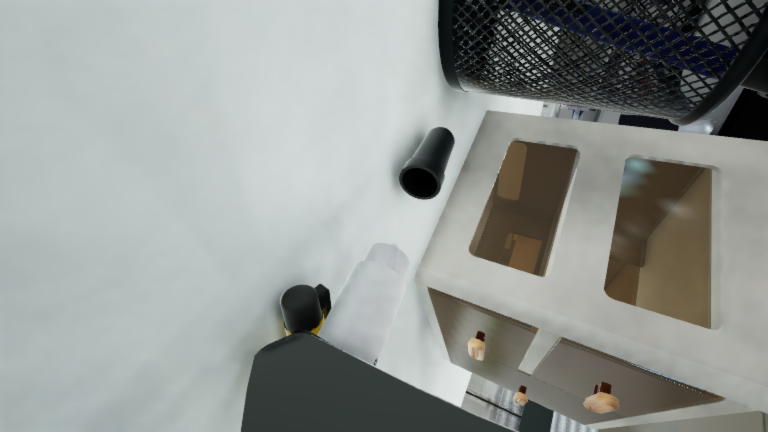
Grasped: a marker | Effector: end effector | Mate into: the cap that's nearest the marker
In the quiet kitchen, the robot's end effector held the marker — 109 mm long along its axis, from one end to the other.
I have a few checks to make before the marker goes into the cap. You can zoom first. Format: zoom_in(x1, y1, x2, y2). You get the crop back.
zoom_in(330, 140, 590, 400)
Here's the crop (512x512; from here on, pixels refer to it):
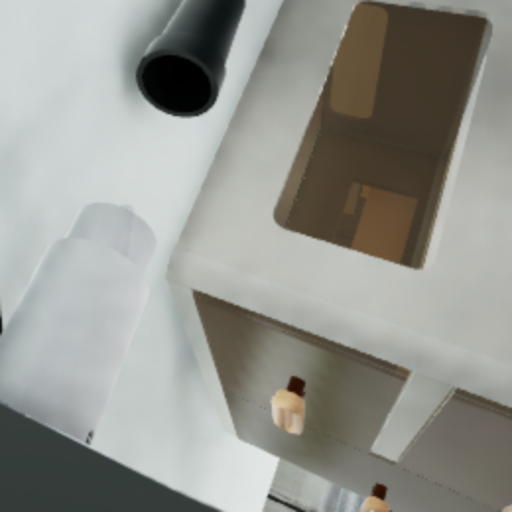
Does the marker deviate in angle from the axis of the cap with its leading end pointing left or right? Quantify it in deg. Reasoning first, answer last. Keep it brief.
Leading end at (128, 206)
30 mm back along its center line: (46, 387)
If it were straight, that would be at (44, 386)
The difference has a component of 2.7 px right
At about 8.15 px/mm, that's 2.7 / 8.15 = 0.3 mm
Its rear end leans asin(0.3 / 30) = 1° that way, so its leading end points left
So: Left, 1°
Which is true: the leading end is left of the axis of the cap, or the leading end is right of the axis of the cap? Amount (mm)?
Right, 1.6 mm
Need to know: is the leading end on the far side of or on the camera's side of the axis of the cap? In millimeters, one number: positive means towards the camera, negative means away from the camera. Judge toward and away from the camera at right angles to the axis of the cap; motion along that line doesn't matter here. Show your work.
Leading end at (128, 206), cap at (176, 84)
Gap along the axis ≈ 34.2 mm
Pushed straight in, it lands at (191, 72)
Its miss has a component of 17.5 px towards the camera
Scale that way ≈ 3.96 px/mm
Offset = 17.5 / 3.96 = 4.4 mm
So: 4.4
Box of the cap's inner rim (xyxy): [141, 55, 211, 112]
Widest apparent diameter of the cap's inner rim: 72 px
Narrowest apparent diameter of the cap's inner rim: 54 px
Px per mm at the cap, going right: 5.2
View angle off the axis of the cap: 42°
